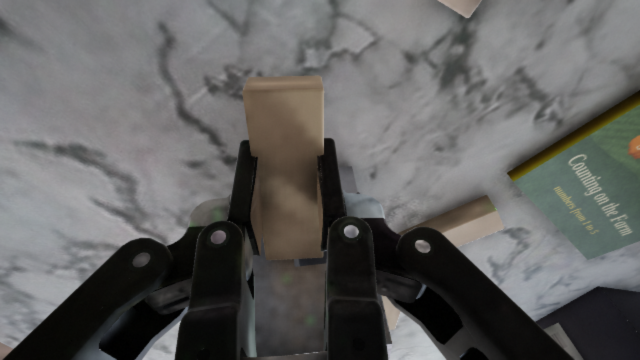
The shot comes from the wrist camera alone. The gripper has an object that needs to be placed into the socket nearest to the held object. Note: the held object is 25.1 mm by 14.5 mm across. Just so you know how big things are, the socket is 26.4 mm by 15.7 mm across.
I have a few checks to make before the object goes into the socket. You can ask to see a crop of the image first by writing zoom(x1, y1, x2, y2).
zoom(120, 20, 450, 350)
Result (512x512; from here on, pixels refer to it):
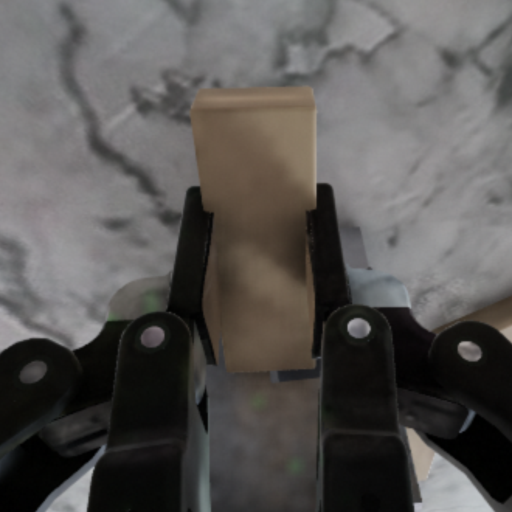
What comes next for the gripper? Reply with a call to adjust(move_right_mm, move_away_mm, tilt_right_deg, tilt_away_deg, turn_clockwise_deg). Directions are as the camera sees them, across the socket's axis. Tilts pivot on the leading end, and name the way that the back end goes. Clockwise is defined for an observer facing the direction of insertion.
adjust(12.1, -0.4, -6, -8, 0)
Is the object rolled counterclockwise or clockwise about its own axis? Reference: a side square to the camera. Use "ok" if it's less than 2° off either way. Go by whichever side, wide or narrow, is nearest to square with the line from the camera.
clockwise
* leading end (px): [271, 353]
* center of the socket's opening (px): [313, 355]
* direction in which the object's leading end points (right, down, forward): [0.00, 0.83, 0.56]
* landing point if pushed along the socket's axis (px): [273, 362]
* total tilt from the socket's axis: 10°
